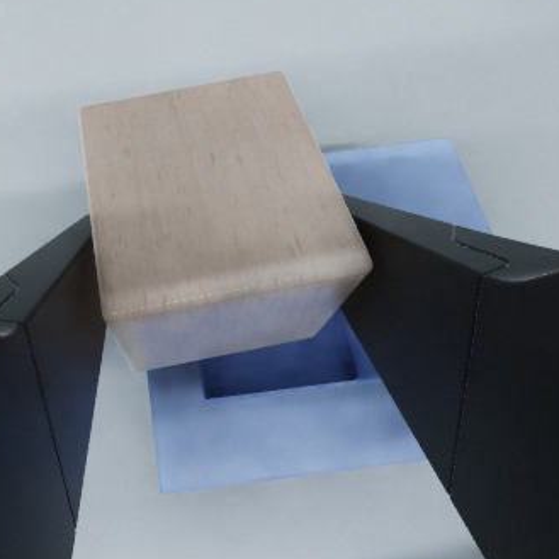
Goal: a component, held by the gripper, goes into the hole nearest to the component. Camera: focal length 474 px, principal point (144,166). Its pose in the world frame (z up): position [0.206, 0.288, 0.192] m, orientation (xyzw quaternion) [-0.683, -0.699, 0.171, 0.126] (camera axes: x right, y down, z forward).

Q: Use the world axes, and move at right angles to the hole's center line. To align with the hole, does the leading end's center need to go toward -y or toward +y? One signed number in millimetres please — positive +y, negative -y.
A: +21.9
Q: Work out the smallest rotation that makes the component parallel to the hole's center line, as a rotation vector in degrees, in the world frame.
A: [-2, 9, 0]
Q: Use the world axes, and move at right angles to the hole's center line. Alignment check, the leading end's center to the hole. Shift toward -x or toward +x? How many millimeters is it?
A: +x, 4.1 mm
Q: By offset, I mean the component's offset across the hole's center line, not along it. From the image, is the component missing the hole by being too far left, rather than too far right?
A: Yes
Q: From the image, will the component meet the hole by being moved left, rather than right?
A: No
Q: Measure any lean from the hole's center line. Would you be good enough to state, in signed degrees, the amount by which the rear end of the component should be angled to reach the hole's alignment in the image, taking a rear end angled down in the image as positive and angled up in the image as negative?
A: +9°
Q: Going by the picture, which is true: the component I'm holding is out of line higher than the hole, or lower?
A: higher
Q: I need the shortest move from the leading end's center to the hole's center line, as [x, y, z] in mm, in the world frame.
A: [4.1, 21.9, 0.0]
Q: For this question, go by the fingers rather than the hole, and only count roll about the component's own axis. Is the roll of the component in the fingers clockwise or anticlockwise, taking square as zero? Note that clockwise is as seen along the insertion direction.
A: Anticlockwise
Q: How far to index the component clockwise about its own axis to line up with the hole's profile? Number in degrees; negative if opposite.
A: +4
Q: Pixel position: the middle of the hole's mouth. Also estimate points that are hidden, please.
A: (277,291)
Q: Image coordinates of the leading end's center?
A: (201,265)
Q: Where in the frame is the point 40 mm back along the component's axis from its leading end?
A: (205,188)
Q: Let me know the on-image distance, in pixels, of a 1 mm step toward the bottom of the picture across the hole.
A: 3.6
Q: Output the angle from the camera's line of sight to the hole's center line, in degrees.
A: 15°
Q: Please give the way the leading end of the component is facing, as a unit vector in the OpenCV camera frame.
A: [0.08, 0.55, 0.83]
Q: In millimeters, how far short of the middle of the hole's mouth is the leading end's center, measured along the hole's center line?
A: 12.4 mm
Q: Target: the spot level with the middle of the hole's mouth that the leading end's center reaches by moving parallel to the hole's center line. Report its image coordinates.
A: (199,275)
